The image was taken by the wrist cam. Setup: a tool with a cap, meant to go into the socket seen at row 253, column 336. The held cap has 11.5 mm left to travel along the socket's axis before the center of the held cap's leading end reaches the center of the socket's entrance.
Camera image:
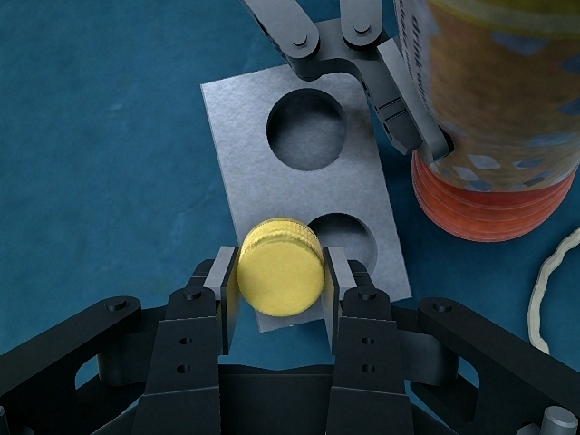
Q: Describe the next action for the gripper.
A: Tilt the cap's back end 15° up in the image, pivoting on its leading end. Shift the cap 22 mm right. Then push it straight in.
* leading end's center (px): [281, 256]
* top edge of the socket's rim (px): [336, 212]
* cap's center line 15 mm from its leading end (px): [281, 272]
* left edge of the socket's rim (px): [295, 253]
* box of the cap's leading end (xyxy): [241, 217, 321, 292]
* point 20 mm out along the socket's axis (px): [343, 259]
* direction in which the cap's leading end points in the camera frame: [-0.01, -0.29, 0.96]
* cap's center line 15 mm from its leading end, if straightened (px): [281, 261]
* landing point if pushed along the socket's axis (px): [281, 252]
